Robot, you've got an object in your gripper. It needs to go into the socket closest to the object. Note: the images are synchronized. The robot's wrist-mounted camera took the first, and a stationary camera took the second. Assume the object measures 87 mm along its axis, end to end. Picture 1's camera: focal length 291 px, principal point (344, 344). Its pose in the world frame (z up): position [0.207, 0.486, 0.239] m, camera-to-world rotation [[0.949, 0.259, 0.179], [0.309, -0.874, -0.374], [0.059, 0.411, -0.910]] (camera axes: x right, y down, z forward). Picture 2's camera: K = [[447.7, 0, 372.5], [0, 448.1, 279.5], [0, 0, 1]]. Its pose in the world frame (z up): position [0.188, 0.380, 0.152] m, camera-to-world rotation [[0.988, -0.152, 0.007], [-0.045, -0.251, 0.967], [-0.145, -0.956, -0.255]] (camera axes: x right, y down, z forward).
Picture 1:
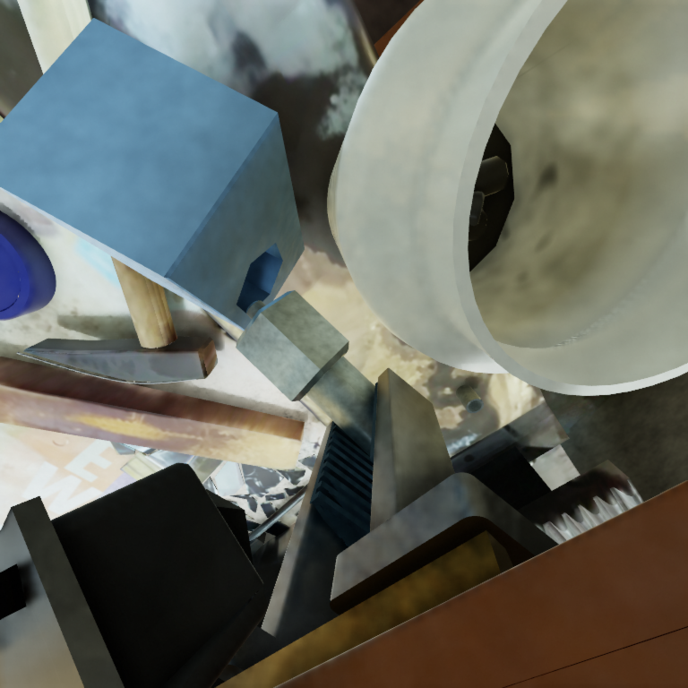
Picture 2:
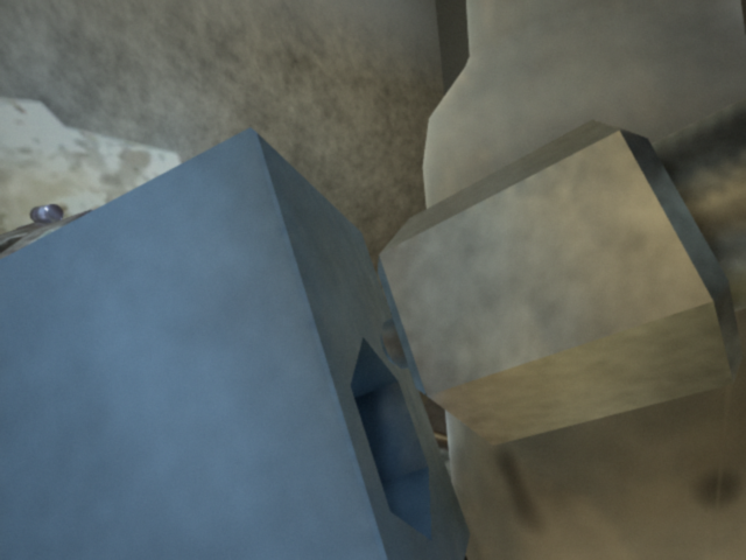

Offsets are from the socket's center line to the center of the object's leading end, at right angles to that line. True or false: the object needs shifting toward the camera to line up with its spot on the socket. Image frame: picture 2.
False
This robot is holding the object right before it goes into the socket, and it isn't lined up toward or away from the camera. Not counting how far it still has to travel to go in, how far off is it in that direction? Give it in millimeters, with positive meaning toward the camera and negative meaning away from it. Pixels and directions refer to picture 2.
+13.0 mm
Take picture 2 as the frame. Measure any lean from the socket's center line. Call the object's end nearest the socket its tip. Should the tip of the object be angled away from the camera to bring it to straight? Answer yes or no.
no
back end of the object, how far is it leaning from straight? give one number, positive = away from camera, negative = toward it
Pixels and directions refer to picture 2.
-15°
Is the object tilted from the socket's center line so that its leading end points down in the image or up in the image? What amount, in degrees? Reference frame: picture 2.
Up, 1°
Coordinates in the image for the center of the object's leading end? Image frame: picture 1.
(252, 306)
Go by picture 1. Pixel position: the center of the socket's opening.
(261, 280)
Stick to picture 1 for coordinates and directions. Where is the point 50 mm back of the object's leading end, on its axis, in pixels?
(343, 392)
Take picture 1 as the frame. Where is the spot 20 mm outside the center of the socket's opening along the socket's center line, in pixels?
(300, 301)
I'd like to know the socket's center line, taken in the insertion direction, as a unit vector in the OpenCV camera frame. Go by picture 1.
[-0.88, -0.48, 0.04]
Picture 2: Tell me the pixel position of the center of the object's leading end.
(391, 346)
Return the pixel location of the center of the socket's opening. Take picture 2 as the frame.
(395, 432)
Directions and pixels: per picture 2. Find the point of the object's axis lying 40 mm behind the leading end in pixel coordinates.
(675, 232)
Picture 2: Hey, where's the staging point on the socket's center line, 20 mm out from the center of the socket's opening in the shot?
(502, 395)
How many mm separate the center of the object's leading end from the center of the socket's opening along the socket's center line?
7.5 mm
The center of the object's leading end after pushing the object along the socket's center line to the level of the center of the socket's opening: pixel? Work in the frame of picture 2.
(348, 363)
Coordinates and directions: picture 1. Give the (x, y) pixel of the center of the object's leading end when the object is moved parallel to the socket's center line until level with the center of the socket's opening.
(236, 297)
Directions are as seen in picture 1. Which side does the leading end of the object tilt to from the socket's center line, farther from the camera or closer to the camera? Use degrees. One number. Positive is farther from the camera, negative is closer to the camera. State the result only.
1
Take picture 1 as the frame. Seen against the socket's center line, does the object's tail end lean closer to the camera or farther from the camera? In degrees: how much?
Closer, 1°
